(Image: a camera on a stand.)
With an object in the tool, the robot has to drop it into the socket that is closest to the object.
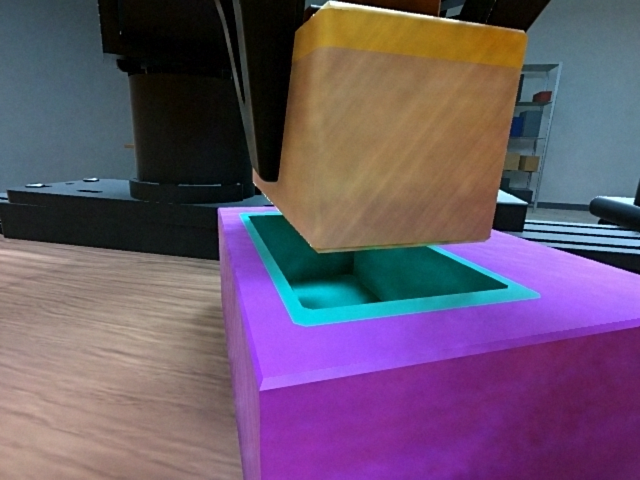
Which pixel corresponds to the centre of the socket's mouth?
(340, 240)
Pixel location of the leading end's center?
(339, 206)
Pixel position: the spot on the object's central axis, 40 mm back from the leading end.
(350, 10)
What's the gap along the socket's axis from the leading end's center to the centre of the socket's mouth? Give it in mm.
8.3 mm
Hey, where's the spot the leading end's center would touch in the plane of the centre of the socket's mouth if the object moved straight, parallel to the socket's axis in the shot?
(337, 240)
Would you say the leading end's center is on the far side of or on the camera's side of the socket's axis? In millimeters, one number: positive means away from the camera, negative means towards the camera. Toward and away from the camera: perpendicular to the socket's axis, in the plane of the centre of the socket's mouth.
0.4
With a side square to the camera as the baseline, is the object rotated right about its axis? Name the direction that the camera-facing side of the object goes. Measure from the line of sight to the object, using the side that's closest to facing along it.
yes
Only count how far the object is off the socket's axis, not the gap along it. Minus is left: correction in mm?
0.8 mm
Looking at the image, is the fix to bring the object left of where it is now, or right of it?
The fix is to bring it right.
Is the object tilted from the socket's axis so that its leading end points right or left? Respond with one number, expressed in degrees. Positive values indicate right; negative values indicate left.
-1
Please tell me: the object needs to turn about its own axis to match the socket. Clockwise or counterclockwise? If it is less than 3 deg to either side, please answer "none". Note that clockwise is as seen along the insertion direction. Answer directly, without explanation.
none
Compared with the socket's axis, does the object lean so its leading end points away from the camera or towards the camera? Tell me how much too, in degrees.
away, 2 deg
